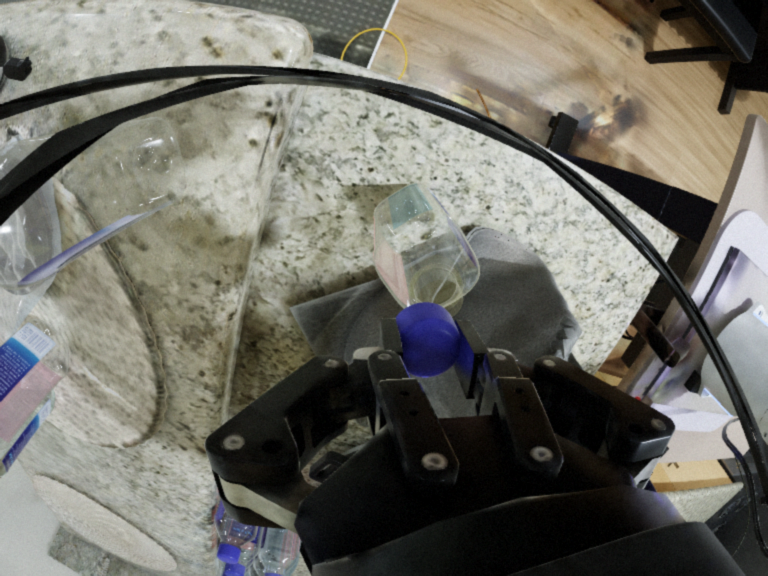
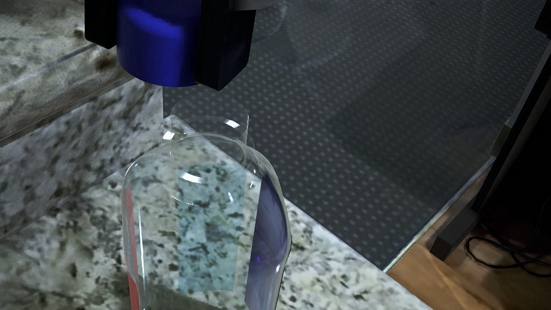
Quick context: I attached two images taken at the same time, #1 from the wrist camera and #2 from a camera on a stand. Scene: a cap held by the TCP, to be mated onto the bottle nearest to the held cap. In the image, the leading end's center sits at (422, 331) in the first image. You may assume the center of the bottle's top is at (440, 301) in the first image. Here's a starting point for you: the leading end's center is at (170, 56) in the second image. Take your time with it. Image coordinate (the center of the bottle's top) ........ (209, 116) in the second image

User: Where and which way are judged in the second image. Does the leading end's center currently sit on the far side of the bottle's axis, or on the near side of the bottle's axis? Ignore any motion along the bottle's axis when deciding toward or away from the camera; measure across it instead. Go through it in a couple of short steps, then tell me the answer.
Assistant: The second image: leading end at (170, 56), bottle at (209, 116)
The first image: leading end at (422, 331), bottle at (440, 301)
Let g be the gap along the axis, d the offset away from the second image's camera, and s the offset to the right in the second image
s ≈ -12.4 mm
In the second image it looks 17.5 mm out along the axis: 0.74 g + 0.67 d + 0.03 s = 17.5
In the first image it looks 11.2 mm out along the axis: 0.5 g - 0.86 d - 0.09 s = 11.2
Solving: g = 22.8 mm, d = 1.5 mm
=> far side
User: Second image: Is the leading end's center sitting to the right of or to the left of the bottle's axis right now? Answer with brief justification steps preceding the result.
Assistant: Leading end at (170, 56), bottle at (209, 116)
Gap along the axis ≈ 22.7 mm
Pushed straight on, it lands at (171, 112)
Its miss has a component of 38.5 px left
Scale that way ≈ 3.11 px/mm
Offset = 38.5 / 3.11 = 12.4 mm
=> left
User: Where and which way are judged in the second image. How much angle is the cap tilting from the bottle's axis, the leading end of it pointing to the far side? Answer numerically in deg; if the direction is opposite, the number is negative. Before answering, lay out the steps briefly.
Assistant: Leading end at (170, 56)
10 mm back along its center line: (172, 27)
If it were straight, that would be at (169, 28)
The difference has a component of 1.0 px to the far side
At about 2.02 px/mm, that's 1.0 / 2.02 = 0.5 mm
Its tail end leans asin(0.5 / 10) = 3° that way, so its leading end points to the near side
=> -3
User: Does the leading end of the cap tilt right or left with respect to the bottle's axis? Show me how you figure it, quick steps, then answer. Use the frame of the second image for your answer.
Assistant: Leading end at (170, 56)
10 mm back along its center line: (172, 27)
If it were straight, that would be at (169, 28)
The difference has a component of 2.5 px right
At about 3.54 px/mm, that's 2.5 / 3.54 = 0.7 mm
Its tail end leans asin(0.7 / 10) = 4° that way, so its leading end points left
=> left
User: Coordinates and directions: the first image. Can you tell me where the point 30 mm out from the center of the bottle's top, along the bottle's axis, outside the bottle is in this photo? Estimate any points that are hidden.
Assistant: (450, 331)
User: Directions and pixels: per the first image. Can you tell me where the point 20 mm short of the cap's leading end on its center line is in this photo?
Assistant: (429, 353)
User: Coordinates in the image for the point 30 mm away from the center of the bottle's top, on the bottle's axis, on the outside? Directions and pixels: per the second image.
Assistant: (213, 40)
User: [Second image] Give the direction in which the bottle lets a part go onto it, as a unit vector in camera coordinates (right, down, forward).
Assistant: [-0.11, 0.70, 0.71]
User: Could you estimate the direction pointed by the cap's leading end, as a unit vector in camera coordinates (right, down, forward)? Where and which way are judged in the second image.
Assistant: [-0.17, 0.73, 0.66]
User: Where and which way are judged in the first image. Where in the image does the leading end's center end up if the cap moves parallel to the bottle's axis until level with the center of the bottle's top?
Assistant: (418, 308)
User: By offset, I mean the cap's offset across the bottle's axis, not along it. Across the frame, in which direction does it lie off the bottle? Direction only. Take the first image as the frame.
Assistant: left
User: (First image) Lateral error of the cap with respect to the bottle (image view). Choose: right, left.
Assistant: Left
